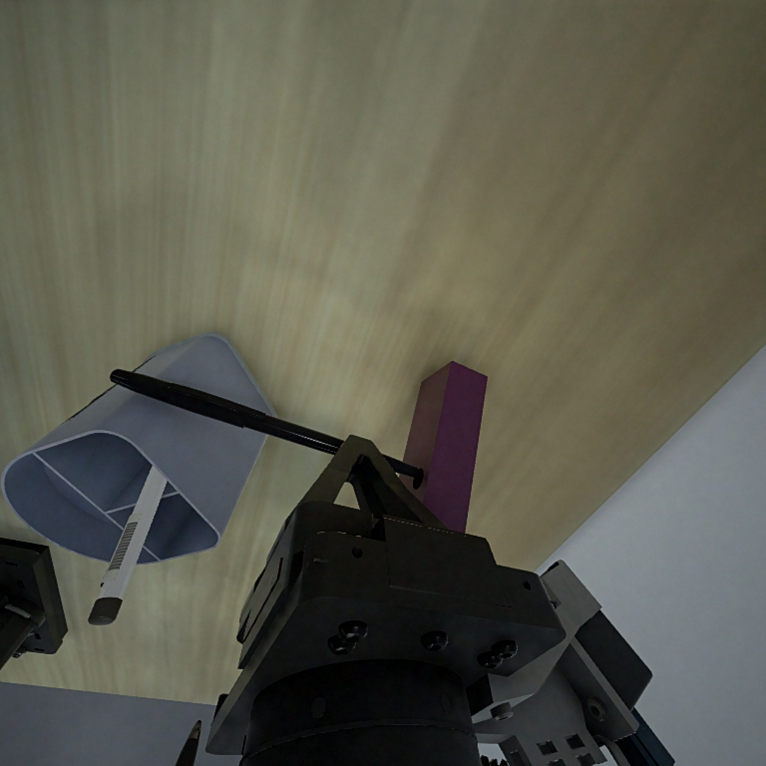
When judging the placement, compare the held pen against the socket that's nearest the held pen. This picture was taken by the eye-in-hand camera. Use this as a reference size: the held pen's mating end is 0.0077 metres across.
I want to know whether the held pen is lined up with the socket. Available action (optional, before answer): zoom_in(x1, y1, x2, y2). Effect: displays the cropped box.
zoom_in(370, 420, 470, 520)
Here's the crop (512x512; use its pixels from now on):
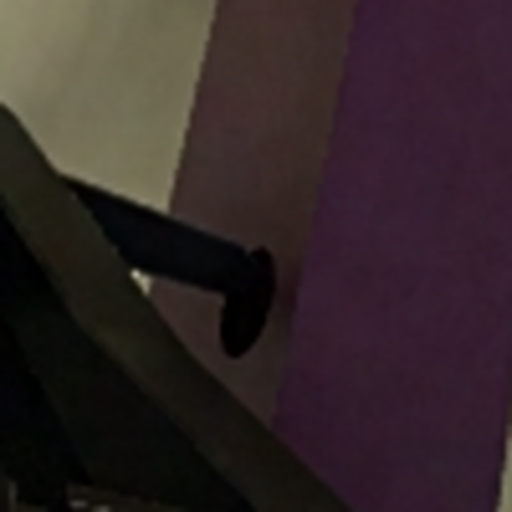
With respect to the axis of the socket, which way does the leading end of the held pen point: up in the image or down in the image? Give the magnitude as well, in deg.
1.3 deg up
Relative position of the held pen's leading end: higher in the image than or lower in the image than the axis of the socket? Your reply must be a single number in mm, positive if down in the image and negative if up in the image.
-2.8
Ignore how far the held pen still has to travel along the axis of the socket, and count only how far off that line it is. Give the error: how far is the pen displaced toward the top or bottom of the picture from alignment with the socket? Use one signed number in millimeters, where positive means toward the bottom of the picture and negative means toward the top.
-2.8 mm
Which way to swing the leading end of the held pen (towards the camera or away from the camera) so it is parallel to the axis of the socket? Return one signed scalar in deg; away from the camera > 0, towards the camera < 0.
0.0
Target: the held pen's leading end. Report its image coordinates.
(248, 273)
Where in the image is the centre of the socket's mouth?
(247, 302)
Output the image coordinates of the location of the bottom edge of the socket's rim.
(230, 358)
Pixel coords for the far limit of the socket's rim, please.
(225, 294)
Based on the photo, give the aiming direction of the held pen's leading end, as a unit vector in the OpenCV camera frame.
[0.91, 0.35, 0.23]
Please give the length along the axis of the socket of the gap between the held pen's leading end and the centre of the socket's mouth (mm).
1.5
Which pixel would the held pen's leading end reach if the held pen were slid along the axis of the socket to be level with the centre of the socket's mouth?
(260, 278)
